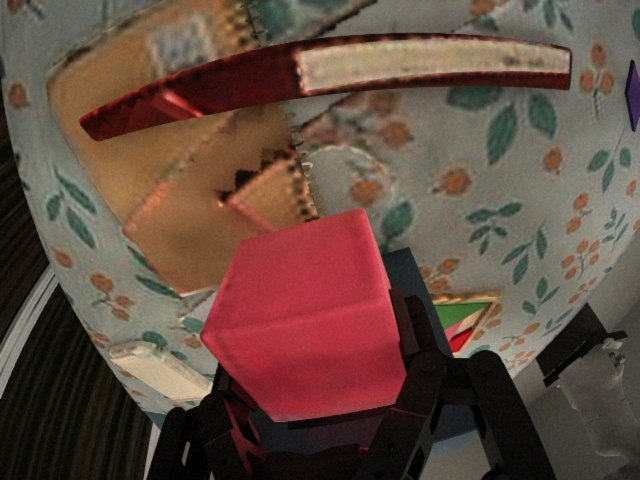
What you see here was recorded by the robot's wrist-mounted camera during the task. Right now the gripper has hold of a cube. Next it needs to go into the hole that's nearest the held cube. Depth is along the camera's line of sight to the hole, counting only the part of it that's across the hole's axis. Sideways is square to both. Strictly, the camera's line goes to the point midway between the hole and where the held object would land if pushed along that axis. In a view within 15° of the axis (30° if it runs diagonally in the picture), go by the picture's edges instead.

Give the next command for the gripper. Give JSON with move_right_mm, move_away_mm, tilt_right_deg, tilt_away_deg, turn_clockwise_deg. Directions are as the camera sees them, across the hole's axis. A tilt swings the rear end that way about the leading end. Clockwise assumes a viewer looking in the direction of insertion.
{"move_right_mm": -4.0, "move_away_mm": 10.6, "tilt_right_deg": -2, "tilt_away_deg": -9, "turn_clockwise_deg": -2}

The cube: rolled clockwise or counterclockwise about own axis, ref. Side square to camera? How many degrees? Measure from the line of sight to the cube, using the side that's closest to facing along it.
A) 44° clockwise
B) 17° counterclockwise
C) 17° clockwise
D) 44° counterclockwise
C

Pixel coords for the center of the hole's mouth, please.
(340, 370)

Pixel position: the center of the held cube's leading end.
(341, 358)

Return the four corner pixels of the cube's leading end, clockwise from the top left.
(286, 326), (394, 300), (420, 398), (275, 423)

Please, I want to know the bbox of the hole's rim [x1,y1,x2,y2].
[286, 313, 409, 430]

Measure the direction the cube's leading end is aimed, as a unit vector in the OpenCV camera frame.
[0.31, 0.83, 0.47]

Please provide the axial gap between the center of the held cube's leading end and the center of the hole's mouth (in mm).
30.5 mm

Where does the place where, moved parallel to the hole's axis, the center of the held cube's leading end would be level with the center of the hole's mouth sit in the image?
(352, 379)

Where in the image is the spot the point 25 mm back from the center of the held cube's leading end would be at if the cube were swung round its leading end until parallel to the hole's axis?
(329, 335)
